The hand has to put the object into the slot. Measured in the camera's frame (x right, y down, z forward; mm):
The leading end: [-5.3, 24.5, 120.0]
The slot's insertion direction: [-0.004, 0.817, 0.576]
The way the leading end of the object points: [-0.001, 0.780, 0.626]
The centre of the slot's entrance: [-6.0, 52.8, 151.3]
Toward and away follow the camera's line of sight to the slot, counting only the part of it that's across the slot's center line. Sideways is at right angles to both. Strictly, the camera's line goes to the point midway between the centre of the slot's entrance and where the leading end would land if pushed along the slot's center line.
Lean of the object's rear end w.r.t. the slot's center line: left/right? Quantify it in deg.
0°

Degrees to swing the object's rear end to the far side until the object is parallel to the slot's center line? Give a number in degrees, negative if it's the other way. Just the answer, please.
4

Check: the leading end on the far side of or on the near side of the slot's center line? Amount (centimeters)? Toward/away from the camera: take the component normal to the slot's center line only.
0.93 cm to the near side
